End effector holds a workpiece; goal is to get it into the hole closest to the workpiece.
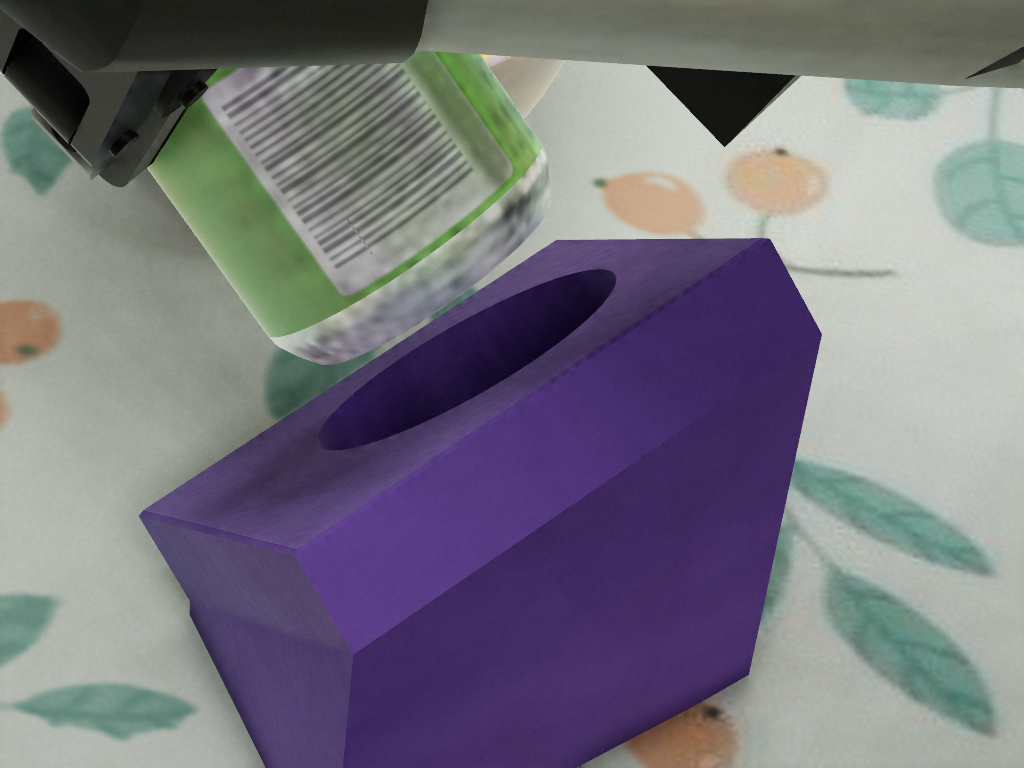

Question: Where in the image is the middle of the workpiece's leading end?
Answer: (434, 281)

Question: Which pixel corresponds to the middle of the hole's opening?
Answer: (465, 358)

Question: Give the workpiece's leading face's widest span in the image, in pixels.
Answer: 292

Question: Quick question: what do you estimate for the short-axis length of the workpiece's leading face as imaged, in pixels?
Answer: 53

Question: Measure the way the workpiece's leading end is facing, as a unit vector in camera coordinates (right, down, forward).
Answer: [0.56, 0.80, 0.22]

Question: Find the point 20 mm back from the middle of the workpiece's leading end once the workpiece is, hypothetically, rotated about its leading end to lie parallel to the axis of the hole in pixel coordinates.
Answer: (377, 181)

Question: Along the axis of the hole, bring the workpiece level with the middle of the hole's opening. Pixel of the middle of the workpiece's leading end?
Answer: (476, 355)

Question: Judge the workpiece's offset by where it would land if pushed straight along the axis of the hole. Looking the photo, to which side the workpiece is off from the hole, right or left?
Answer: Right

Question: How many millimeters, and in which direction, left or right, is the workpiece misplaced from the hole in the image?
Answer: 1.8 mm, right

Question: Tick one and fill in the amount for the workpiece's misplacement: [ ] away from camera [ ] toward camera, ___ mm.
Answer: Toward camera, 2.1 mm

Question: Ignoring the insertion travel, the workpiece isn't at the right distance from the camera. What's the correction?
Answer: Move it farther from the camera.

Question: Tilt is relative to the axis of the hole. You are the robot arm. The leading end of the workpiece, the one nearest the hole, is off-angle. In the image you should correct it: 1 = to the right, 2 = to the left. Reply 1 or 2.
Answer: 2

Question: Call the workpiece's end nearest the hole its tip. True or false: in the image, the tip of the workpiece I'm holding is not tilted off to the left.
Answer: True
